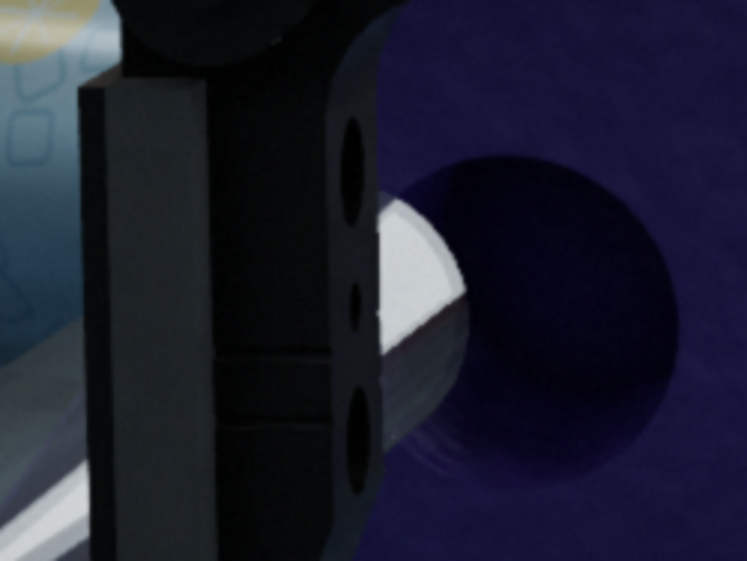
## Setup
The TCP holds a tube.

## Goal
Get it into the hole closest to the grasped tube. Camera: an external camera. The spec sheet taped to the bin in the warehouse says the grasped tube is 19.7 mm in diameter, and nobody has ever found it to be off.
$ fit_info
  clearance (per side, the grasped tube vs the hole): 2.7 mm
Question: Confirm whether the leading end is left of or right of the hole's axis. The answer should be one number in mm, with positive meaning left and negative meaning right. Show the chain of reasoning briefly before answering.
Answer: Leading end at (335, 315), hole at (510, 323)
Gap along the axis ≈ 13.4 mm
Pushed straight in, it lands at (373, 281)
Its miss has a component of 136.8 px left
Scale that way ≈ 13.37 px/mm
Offset = 136.8 / 13.37 = 10.2 mm
Final answer: 10.2
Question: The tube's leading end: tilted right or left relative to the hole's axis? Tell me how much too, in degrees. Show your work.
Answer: Leading end at (335, 315)
50 mm back along its center line: (172, 436)
If it were straight, that would be at (176, 457)
The difference has a component of 4.5 px left
At about 14.87 px/mm, that's 4.5 / 14.87 = 0.3 mm
Its back end leans asin(0.3 / 50) = 0° that way
Final answer: 0°
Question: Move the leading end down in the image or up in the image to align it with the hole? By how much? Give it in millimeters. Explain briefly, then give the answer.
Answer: Leading end at (335, 315), hole at (510, 323)
Gap along the axis ≈ 13.4 mm
Pushed straight in, it lands at (373, 281)
Its miss has a component of 37.6 px up in the image
Scale that way ≈ 13.36 px/mm
Offset = 37.6 / 13.36 = 2.8 mm
Final answer: 2.8 mm down
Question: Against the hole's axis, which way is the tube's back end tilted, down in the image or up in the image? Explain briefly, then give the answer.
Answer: Leading end at (335, 315)
50 mm back along its center line: (172, 436)
If it were straight, that would be at (176, 457)
The difference has a component of 21.1 px up in the image
At about 14.91 px/mm, that's 21.1 / 14.91 = 1.4 mm
Its back end leans asin(1.4 / 50) = 2° that way, so its leading end points down in the image
Final answer: Up
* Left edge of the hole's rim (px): (342, 317)
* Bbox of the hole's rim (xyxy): [343, 156, 678, 490]
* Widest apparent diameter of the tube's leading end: 274 px
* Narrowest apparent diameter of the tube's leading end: 262 px
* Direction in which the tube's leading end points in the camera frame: [0.20, -0.13, 0.97]
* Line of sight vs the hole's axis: 15°
